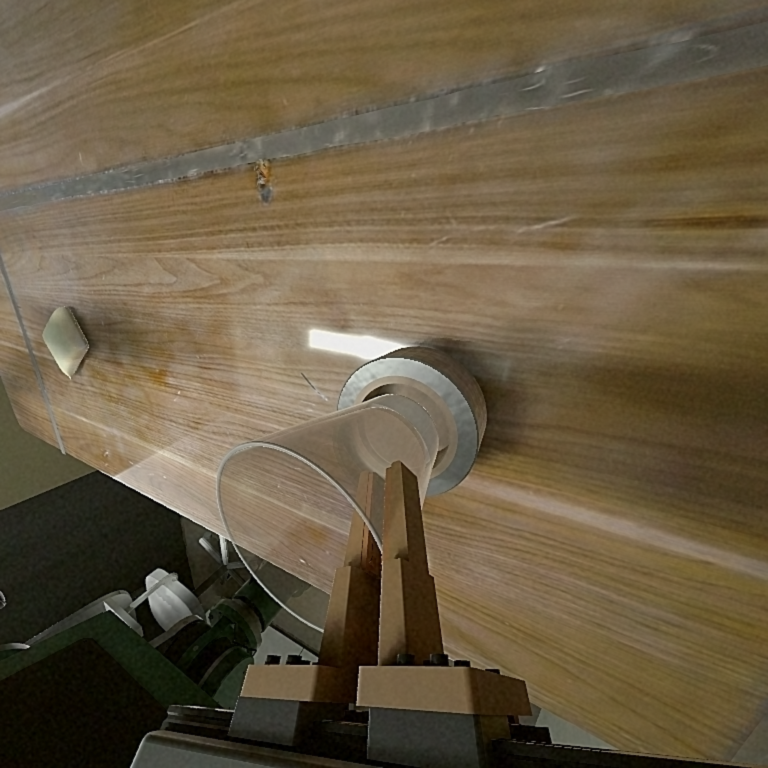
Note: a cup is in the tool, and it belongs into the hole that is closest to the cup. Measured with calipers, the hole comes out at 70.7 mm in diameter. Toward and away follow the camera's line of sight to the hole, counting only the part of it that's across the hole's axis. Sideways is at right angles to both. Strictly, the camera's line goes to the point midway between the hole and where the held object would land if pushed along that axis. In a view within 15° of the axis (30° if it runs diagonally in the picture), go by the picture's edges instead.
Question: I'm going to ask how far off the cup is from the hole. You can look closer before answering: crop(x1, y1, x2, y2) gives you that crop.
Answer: crop(230, 330, 500, 600)
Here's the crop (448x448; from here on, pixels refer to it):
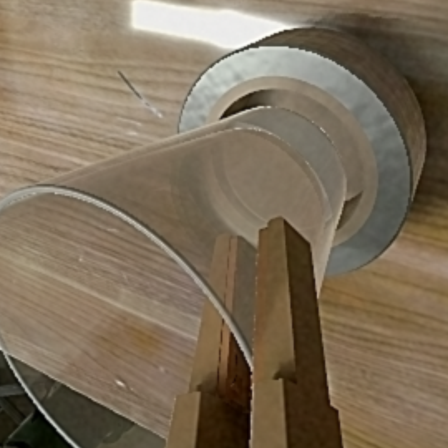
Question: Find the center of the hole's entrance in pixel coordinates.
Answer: (282,167)
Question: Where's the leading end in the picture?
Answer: (280,170)
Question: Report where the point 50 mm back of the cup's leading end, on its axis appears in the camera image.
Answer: (219,234)
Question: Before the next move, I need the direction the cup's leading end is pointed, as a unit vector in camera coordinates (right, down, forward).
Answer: [0.46, -0.30, 0.84]
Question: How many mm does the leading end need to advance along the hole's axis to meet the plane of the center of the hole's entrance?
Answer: 3.3 mm
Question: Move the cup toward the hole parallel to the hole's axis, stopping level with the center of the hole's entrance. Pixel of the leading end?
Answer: (283,167)
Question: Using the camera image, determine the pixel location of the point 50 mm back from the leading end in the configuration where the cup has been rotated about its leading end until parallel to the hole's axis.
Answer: (224,231)
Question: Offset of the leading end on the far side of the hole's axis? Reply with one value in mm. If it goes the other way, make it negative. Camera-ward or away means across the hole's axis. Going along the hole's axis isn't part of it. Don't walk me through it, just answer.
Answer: -0.2
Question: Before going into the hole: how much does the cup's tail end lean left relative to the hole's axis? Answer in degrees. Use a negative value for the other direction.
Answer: +0.7
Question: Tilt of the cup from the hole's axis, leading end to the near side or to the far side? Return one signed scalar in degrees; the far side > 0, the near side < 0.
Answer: -3.0
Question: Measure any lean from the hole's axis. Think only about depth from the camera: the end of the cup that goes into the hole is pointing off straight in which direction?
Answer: Toward the camera
